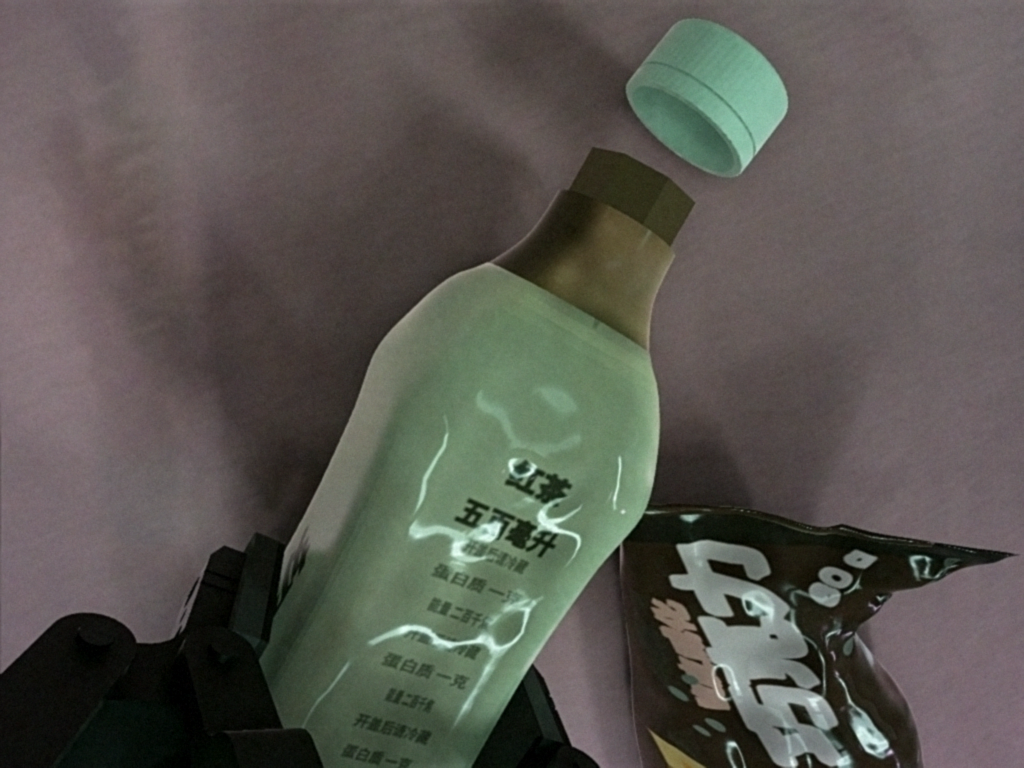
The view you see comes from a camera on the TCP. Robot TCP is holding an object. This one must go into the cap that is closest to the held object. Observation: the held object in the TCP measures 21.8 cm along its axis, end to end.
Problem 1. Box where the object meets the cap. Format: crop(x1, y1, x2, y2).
crop(250, 60, 830, 640)
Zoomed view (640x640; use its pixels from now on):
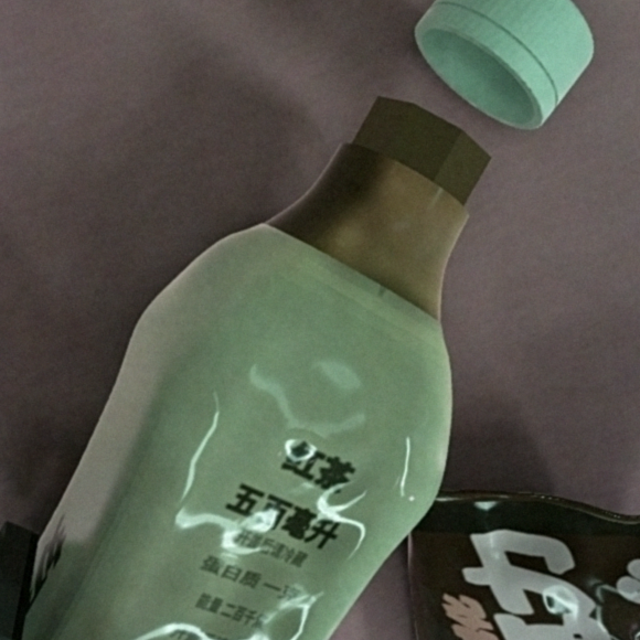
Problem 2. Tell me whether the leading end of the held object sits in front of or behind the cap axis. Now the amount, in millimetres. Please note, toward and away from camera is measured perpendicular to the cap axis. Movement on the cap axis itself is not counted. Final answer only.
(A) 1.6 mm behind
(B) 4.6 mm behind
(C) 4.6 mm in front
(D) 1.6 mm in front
C
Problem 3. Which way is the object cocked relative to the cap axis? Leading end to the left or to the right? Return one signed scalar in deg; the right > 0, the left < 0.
-8.6
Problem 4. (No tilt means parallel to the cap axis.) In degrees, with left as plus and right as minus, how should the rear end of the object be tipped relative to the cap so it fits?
+8.6°
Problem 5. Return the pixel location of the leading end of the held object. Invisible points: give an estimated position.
[432, 133]
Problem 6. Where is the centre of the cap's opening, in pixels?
[477, 77]
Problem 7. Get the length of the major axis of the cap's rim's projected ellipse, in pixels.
139 px
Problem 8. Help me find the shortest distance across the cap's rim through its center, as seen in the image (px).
48 px
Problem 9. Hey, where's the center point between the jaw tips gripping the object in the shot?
[139, 622]
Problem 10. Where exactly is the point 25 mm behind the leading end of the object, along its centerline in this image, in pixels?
[367, 248]
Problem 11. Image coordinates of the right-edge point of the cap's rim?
[531, 121]
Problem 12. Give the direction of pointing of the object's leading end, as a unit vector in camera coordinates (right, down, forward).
[0.49, -0.87, -0.08]
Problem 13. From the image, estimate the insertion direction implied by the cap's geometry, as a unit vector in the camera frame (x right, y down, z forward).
[0.62, -0.78, -0.08]
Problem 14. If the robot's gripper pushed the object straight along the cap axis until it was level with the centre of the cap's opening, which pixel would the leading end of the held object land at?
[481, 70]
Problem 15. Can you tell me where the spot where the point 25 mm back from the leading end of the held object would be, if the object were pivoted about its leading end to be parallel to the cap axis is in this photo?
[350, 237]
